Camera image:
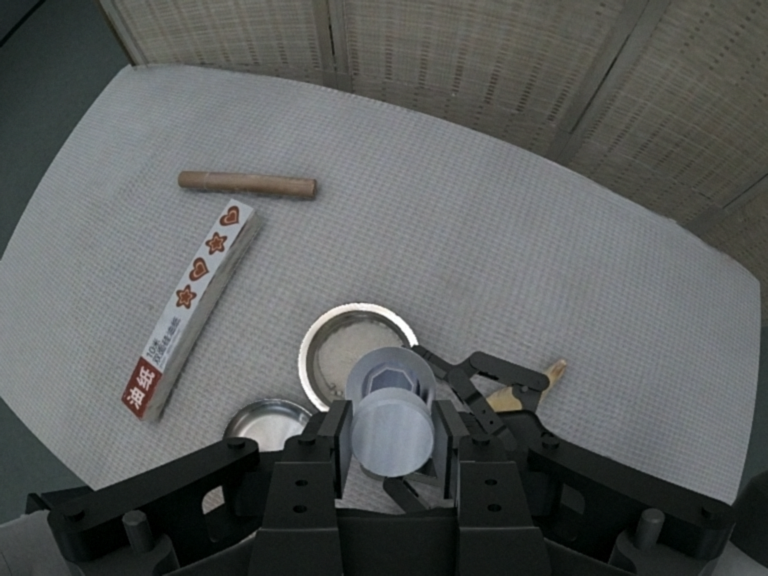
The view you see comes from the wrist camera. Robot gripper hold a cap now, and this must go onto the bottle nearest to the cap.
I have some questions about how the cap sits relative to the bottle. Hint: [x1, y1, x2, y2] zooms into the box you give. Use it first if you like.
[310, 310, 510, 510]
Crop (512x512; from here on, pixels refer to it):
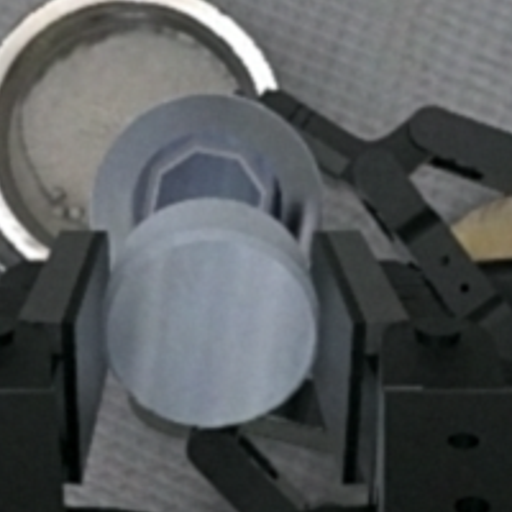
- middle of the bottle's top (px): (208, 203)
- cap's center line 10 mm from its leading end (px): (210, 318)
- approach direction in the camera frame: [0.01, 0.29, 0.96]
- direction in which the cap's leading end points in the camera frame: [0.02, -0.02, 1.00]
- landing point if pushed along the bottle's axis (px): (208, 280)
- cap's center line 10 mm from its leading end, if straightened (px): (210, 297)
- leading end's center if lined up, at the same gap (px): (210, 196)
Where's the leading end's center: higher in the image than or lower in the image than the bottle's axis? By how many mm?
lower, 15.3 mm
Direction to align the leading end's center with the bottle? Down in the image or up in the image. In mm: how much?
up, 15.3 mm
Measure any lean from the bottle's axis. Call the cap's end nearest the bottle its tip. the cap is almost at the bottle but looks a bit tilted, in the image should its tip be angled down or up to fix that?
its tip should be angled down.
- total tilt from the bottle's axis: 18.1°
